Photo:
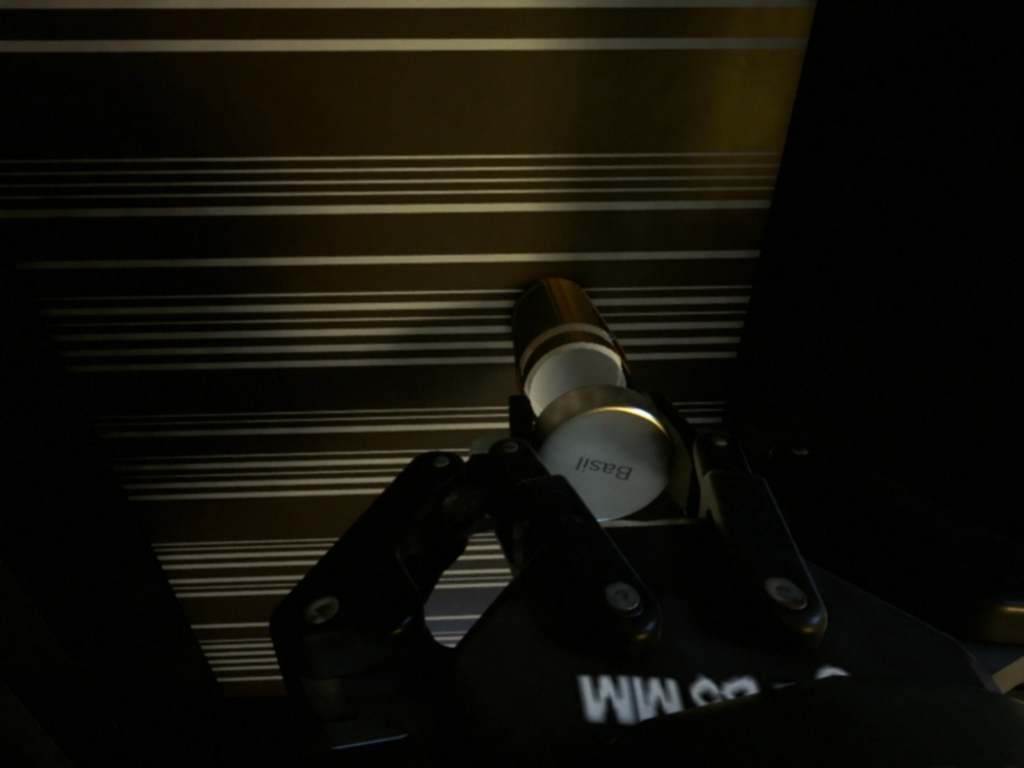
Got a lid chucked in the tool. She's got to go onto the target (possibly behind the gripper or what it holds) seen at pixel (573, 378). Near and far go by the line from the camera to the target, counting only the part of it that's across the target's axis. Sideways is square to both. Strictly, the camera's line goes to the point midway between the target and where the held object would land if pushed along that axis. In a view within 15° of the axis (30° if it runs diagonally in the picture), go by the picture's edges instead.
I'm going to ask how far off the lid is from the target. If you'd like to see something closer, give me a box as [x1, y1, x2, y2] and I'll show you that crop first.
[440, 270, 730, 560]
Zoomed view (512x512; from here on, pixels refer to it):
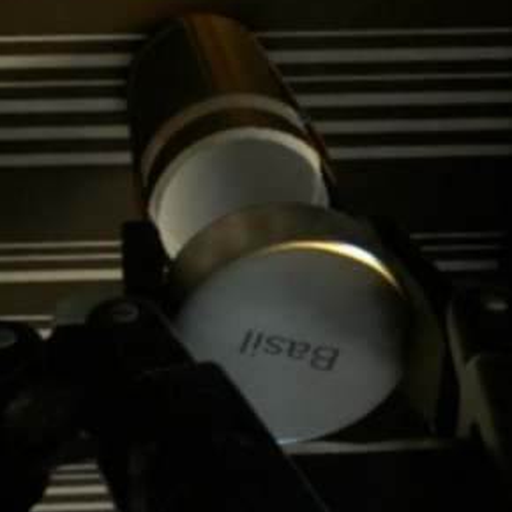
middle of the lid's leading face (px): (274,304)
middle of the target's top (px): (235,191)
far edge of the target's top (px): (262,269)
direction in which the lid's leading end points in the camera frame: [-0.03, -0.46, 0.89]
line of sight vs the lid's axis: 37°
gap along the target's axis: 33 mm
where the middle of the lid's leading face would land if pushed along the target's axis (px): (245,221)

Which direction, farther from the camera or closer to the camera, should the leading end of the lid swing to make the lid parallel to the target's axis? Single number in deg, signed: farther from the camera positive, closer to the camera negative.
1

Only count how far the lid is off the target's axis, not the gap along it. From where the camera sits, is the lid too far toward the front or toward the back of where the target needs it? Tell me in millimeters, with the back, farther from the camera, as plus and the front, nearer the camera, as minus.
+8 mm

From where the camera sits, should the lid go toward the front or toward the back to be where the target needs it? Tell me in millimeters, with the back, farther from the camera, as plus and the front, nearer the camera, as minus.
-8 mm

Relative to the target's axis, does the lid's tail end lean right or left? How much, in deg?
left, 1°
